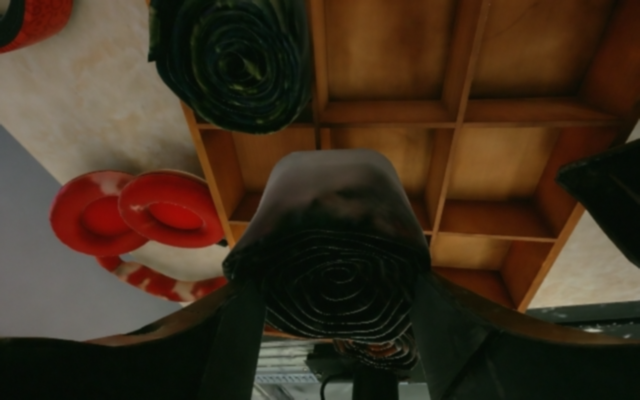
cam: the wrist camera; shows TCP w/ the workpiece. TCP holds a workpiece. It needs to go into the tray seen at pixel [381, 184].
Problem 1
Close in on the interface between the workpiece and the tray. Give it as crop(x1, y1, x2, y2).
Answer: crop(100, 60, 440, 400)
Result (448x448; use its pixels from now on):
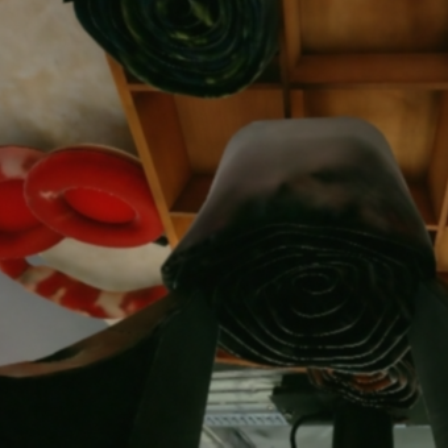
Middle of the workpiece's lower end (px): (306, 192)
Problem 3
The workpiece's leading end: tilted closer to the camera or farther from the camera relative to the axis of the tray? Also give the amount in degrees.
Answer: Farther, 1 deg
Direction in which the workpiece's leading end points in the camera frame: [0.03, -0.56, 0.83]
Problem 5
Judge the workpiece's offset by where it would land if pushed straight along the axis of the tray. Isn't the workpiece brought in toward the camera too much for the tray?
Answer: No
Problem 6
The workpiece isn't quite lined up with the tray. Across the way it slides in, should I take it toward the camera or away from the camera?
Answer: toward
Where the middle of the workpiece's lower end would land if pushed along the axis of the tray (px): (311, 168)
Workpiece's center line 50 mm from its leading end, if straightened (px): (292, 268)
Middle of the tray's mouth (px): (370, 163)
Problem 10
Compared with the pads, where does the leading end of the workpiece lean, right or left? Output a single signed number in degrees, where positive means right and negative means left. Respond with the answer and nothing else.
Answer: 0
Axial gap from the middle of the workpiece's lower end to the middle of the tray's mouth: 22.7 mm
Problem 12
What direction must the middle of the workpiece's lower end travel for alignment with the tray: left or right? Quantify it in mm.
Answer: Right, 30.9 mm
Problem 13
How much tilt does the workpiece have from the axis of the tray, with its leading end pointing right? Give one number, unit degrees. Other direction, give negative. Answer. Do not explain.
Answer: -7
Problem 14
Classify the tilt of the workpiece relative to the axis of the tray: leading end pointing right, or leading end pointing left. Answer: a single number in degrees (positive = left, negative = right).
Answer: 7
